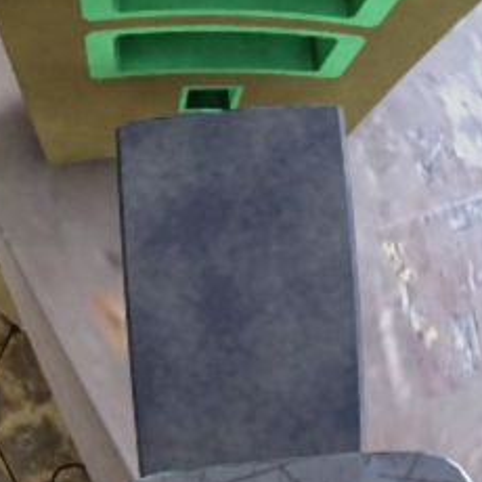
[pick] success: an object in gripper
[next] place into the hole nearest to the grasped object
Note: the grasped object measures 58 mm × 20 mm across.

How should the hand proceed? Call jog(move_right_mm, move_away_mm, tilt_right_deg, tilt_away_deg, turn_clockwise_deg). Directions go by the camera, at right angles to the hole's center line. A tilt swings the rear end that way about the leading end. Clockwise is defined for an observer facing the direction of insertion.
jog(0.1, -0.2, 1, 0, 14)

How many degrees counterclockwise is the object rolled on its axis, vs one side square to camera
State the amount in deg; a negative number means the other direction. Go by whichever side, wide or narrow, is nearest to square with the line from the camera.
4
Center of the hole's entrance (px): (224, 50)
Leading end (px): (230, 122)
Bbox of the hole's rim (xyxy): [113, 35, 340, 73]
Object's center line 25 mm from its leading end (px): (236, 202)
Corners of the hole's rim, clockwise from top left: (113, 35), (340, 38), (318, 72), (115, 73)
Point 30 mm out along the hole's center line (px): (232, 136)
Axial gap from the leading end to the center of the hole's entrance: 25 mm
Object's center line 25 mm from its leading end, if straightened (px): (237, 202)
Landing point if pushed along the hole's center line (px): (223, 50)
